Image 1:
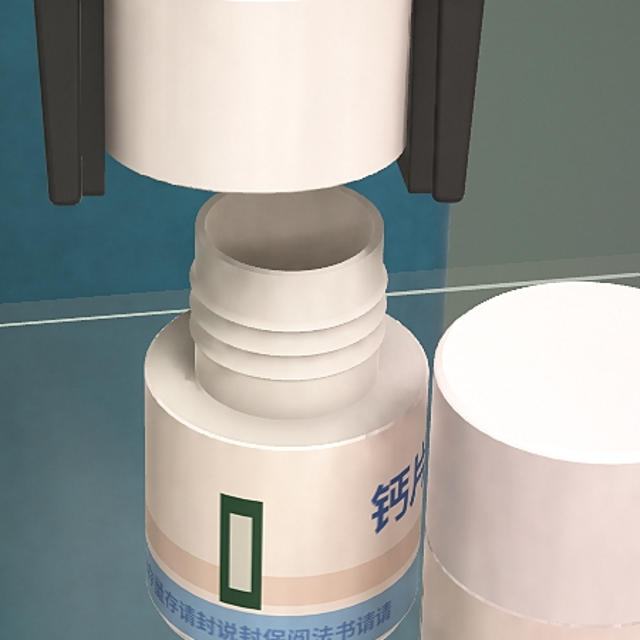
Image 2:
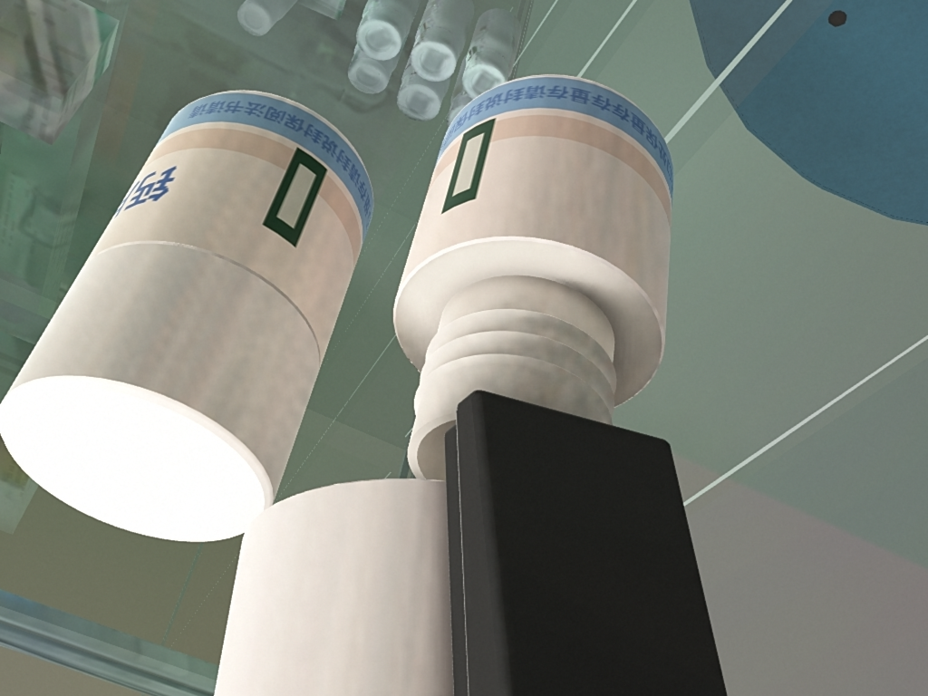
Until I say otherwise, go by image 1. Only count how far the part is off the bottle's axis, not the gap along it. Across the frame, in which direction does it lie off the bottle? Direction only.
left
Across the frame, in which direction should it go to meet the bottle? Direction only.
right
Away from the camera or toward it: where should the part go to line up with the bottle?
Away from it
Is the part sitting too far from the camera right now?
No
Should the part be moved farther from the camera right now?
Yes
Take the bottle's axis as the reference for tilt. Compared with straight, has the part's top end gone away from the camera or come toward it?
Away
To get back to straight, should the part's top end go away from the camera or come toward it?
Toward
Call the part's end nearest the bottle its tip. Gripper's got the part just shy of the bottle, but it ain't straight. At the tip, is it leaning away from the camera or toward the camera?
Toward
